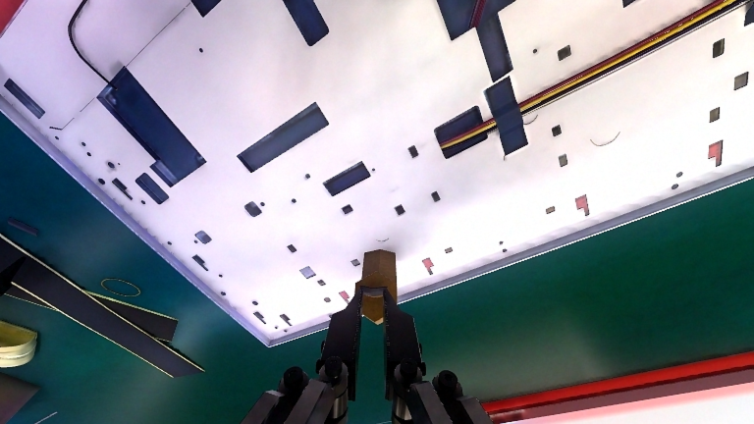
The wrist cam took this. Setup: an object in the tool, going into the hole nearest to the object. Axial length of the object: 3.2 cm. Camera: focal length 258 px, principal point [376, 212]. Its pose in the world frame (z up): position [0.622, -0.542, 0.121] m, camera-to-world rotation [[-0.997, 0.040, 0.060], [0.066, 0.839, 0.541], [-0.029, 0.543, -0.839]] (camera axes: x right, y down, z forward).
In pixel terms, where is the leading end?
[372, 295]

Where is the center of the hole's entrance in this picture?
[375, 295]

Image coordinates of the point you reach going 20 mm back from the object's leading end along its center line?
[373, 290]

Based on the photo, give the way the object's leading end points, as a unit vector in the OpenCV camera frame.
[-0.03, 0.43, 0.90]

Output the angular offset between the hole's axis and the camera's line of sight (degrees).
10

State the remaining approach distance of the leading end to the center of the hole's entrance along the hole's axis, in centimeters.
Unclear when looking along the axis: roughly 0 to 1.9 cm. A look from the side would settle it.

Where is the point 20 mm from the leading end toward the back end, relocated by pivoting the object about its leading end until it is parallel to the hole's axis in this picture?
[369, 289]

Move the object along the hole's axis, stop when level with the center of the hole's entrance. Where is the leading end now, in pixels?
[373, 296]

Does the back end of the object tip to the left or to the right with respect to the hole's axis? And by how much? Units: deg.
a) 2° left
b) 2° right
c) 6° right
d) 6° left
c

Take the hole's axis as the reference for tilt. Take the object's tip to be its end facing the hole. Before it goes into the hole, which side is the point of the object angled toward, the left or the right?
It's angled toward the left.

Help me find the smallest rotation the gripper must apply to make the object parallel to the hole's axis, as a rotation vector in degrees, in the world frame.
[1, 3, 5]

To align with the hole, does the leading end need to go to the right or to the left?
Right

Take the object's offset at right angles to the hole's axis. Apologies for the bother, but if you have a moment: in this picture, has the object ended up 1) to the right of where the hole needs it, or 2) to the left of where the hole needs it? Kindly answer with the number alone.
2

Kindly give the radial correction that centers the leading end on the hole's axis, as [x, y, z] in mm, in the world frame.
[-1.5, -0.1, -0.2]
